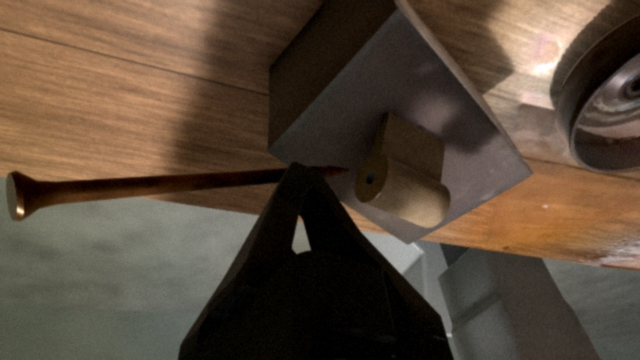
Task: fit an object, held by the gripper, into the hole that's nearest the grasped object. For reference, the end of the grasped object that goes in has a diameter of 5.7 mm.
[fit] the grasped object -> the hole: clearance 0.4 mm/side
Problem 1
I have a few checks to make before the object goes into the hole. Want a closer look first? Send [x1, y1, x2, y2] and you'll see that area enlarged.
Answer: [310, 110, 410, 210]
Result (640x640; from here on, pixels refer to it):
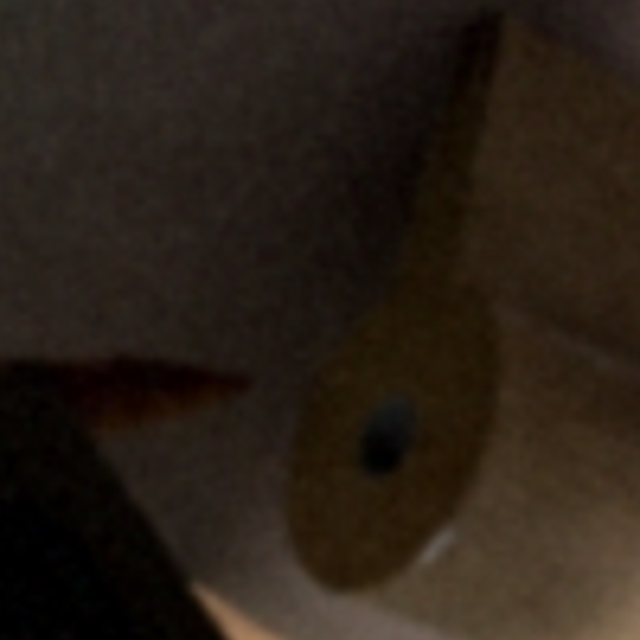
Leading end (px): [244, 383]
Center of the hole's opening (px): [386, 436]
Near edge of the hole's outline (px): [409, 446]
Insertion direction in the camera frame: [0.83, 0.33, 0.45]
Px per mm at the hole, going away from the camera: 7.2
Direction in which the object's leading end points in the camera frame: [0.67, -0.07, 0.74]
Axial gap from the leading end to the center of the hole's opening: 12.2 mm
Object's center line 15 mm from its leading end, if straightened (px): [82, 313]
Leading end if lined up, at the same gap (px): [262, 382]
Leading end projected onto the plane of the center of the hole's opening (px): [367, 437]
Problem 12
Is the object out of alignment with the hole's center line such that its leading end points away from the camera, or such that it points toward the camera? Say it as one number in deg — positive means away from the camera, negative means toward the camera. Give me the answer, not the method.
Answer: 25
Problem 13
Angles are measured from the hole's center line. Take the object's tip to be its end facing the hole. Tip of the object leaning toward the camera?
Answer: No
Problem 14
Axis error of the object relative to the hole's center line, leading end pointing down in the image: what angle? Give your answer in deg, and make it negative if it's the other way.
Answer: -17
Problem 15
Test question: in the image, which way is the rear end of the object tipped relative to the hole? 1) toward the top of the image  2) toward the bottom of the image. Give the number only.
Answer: 2
